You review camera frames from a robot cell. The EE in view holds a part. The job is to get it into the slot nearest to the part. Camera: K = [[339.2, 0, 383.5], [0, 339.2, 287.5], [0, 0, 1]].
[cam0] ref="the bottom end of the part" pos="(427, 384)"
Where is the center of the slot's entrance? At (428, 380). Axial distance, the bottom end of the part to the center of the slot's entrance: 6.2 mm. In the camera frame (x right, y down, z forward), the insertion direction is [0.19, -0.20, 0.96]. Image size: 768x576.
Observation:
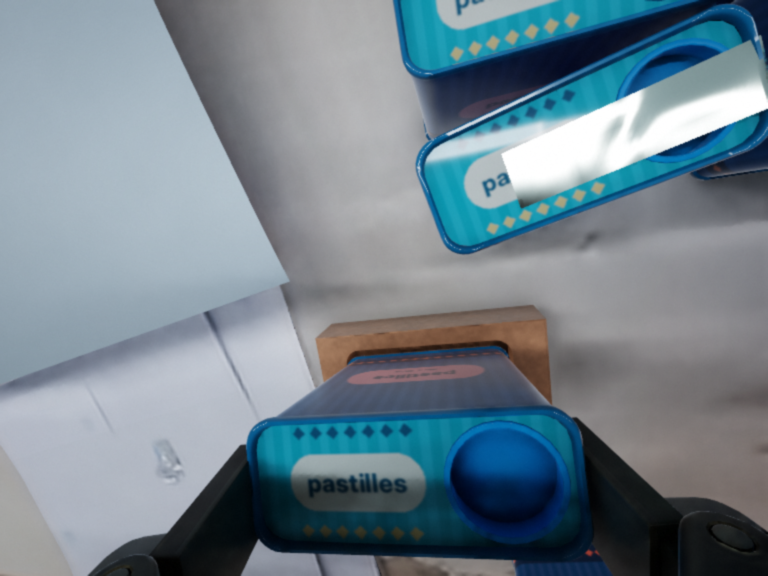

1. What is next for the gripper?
Tilt the part's rear end 12 degrees away from the viewer, pivoting on its leading end. Then slide it straight in.
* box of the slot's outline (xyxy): [344, 339, 517, 415]
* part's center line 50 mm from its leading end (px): (418, 420)
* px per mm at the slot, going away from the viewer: 1.7
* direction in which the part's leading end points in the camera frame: [0.19, 0.02, 0.98]
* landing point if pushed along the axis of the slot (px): (427, 378)
